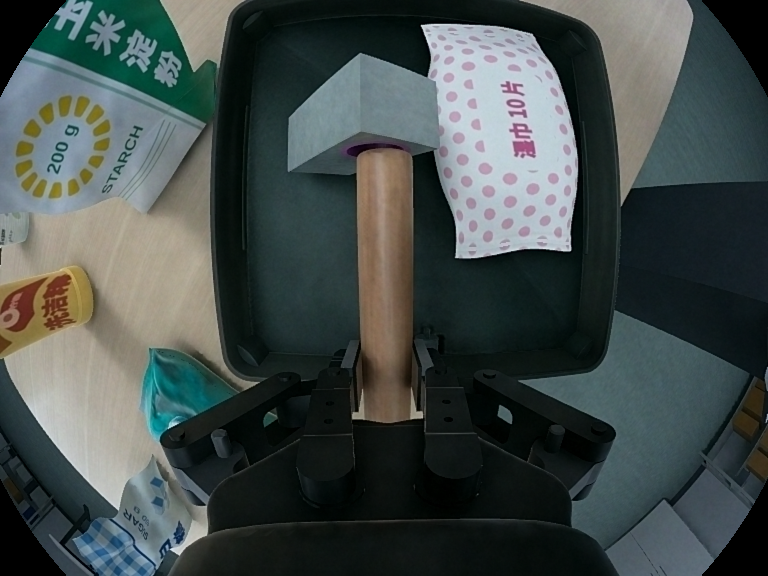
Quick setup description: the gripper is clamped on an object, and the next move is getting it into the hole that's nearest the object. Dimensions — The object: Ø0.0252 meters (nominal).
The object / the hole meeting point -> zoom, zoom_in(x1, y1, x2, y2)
zoom_in(250, 90, 490, 330)
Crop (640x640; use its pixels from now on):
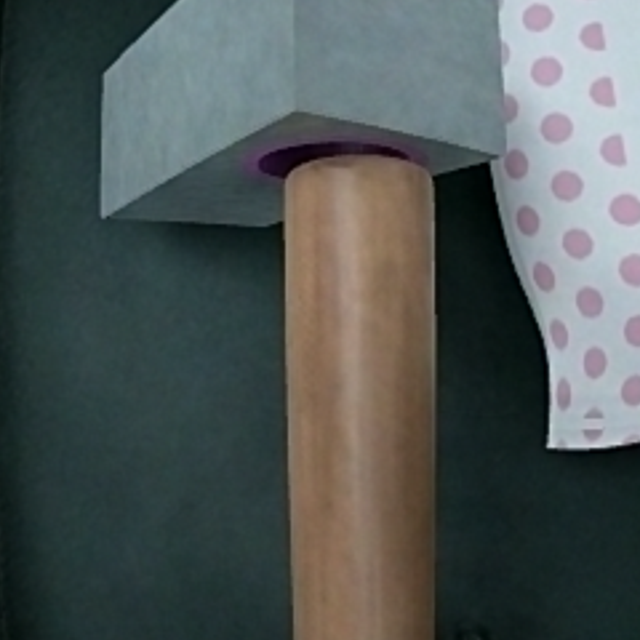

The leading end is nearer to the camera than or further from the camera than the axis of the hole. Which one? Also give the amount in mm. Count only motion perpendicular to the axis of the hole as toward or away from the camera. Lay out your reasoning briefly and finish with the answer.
Leading end at (358,172), hole at (334,163)
Gap along the axis ≈ 2.5 mm
Pushed straight in, it lands at (358,158)
Its miss has a component of 4.4 px nearer to the camera
Scale that way ≈ 1.47 px/mm
Offset = 4.4 / 1.47 = 3.0 mm
Final answer: nearer, 3.0 mm

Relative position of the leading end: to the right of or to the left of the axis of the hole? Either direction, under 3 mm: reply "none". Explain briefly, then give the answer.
Leading end at (358,172), hole at (334,163)
Gap along the axis ≈ 2.5 mm
Pushed straight in, it lands at (358,158)
Its miss has a component of 24.1 px to the right
Scale that way ≈ 5.78 px/mm
Offset = 24.1 / 5.78 = 4.2 mm
Final answer: right

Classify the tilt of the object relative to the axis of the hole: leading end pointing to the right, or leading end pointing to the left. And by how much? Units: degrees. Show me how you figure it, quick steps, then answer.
Leading end at (358,172)
50 mm back along its center line: (362,460)
If it were straight, that would be at (364,459)
The difference has a component of 2.7 px to the left
At about 5.83 px/mm, that's 2.7 / 5.83 = 0.5 mm
Its tail end leans asin(0.5 / 50) = 1° that way, so its leading end points to the right
Final answer: right, 1 deg
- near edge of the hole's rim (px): (332,142)
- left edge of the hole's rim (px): (256,166)
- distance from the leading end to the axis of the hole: 5.1 mm
